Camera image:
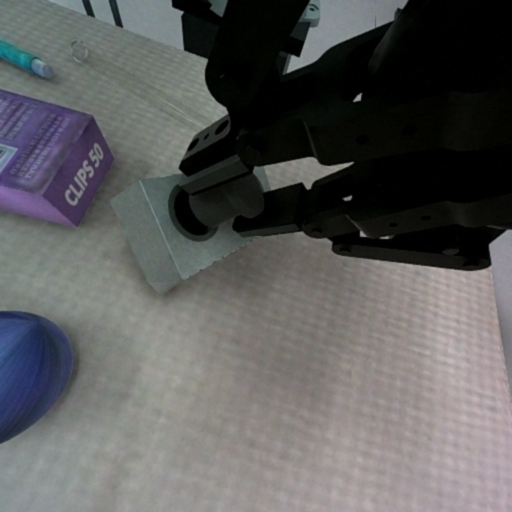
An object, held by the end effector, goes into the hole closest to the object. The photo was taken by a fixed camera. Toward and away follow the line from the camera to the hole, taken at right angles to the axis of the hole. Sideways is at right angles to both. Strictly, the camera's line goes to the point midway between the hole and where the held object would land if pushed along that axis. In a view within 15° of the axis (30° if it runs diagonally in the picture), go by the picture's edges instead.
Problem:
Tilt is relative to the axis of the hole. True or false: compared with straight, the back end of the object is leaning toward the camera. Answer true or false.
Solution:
false

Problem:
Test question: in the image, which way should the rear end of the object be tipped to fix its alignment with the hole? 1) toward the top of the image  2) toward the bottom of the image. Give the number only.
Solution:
2
